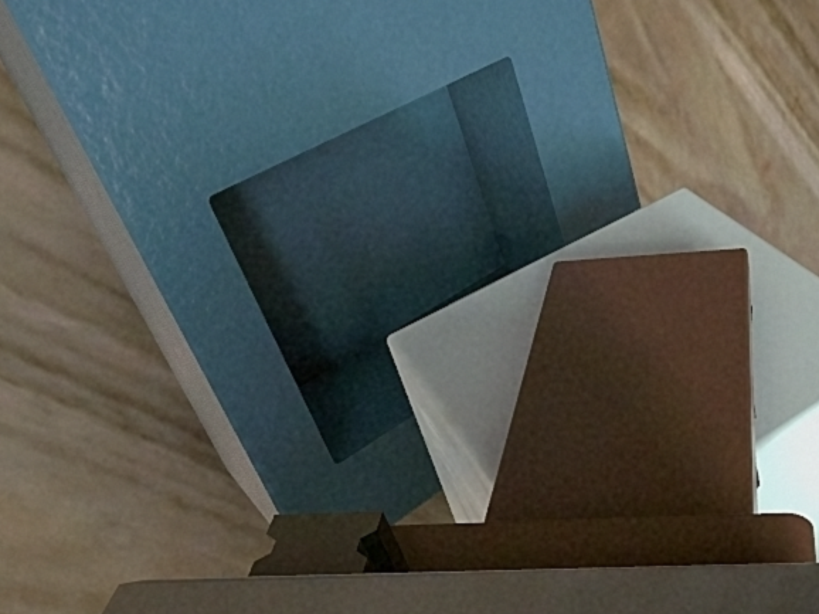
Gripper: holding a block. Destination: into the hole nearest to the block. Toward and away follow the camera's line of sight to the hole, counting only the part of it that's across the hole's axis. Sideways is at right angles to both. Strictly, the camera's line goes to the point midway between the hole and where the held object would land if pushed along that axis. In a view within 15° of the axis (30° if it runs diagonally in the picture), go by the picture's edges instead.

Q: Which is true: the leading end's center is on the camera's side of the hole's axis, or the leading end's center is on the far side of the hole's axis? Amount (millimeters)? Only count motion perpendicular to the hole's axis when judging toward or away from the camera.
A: 18.0 mm to the far side
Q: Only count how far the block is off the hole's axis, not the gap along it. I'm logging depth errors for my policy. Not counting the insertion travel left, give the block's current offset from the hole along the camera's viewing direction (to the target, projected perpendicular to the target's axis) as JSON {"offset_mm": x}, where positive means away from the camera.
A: {"offset_mm": 18.0}
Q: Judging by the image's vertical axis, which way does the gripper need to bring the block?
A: Up
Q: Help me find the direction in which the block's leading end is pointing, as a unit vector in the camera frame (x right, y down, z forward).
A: [-0.55, -0.42, 0.72]
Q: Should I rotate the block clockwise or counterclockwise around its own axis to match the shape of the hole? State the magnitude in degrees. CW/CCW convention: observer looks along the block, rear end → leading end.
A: 0°
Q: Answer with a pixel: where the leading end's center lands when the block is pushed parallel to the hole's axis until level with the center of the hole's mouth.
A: (480, 318)
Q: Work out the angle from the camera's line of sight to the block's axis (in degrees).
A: 47
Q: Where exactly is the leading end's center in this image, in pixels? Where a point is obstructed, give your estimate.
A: (573, 375)
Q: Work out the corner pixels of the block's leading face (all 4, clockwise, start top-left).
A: (383, 335), (684, 183), (713, 404), (467, 556)
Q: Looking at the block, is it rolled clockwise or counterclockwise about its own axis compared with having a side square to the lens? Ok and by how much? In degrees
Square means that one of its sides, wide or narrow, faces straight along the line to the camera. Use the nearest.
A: 22° clockwise
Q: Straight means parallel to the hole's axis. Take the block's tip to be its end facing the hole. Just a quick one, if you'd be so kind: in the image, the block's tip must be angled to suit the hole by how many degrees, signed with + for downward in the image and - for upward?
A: +11°
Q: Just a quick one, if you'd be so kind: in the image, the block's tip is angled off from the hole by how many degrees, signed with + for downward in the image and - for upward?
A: -11°
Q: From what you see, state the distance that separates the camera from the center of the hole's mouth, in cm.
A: 18.2 cm
